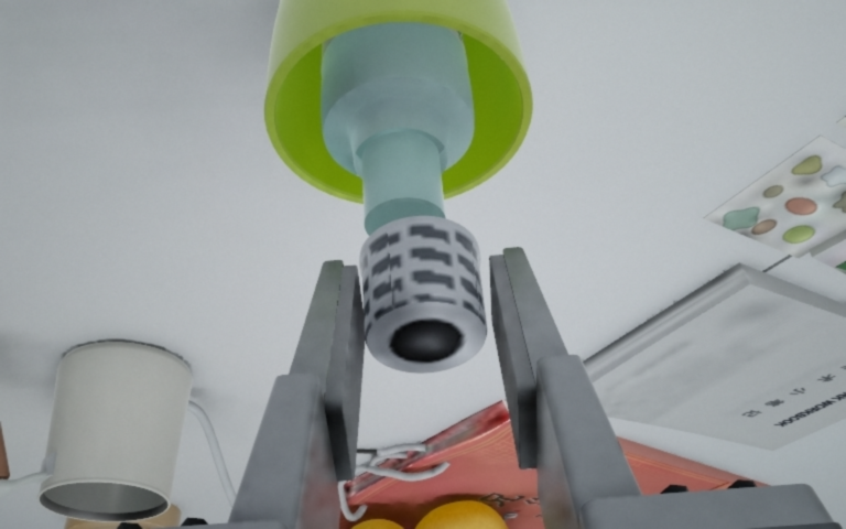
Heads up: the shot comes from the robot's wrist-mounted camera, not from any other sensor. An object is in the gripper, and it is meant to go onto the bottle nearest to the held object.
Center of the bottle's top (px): [405, 223]
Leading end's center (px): [419, 258]
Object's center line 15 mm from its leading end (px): [424, 310]
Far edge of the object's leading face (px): [422, 296]
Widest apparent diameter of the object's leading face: 121 px
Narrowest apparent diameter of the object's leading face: 80 px
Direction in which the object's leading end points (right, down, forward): [-0.06, -0.75, 0.66]
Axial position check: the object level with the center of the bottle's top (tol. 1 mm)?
No
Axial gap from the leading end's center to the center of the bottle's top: 15 mm
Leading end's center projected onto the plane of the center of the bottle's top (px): [416, 206]
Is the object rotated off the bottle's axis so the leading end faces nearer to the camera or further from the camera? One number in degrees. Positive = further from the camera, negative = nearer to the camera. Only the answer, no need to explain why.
7
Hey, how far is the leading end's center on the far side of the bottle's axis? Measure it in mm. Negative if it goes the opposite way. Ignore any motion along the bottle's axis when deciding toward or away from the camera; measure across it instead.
-6
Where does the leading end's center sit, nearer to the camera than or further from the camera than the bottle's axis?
Nearer
